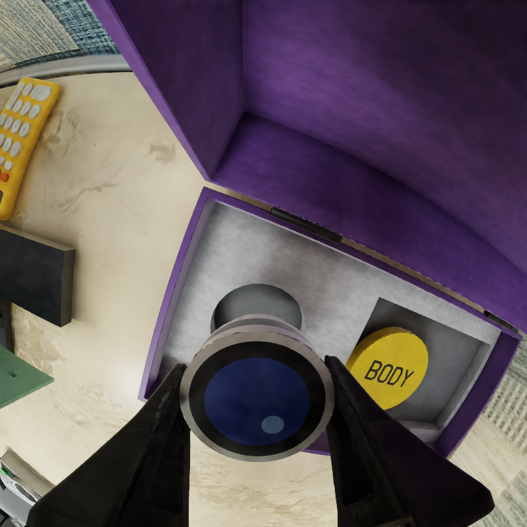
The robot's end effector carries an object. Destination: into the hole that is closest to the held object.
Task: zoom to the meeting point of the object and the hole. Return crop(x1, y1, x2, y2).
crop(140, 247, 420, 527)
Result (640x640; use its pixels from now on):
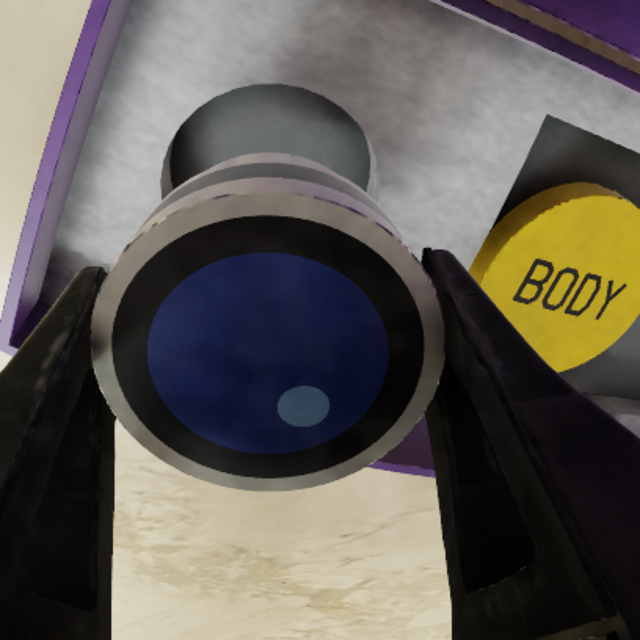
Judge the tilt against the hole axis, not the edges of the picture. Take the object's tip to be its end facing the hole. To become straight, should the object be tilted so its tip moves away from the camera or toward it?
It should be tilted so its tip moves toward the camera.
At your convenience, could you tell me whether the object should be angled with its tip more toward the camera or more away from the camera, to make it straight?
Toward
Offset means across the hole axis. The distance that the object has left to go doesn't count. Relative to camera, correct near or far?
Near
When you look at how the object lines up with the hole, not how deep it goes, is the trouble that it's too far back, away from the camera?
Yes
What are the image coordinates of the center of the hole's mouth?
(270, 191)
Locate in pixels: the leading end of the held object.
(269, 260)
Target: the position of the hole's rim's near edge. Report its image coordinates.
(269, 82)
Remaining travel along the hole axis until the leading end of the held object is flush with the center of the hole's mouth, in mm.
28.2 mm
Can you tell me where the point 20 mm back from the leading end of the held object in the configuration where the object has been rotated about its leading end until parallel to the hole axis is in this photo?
(269, 309)
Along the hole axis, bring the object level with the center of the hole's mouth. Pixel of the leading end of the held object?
(269, 209)
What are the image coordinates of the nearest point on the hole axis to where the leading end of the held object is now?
(270, 239)
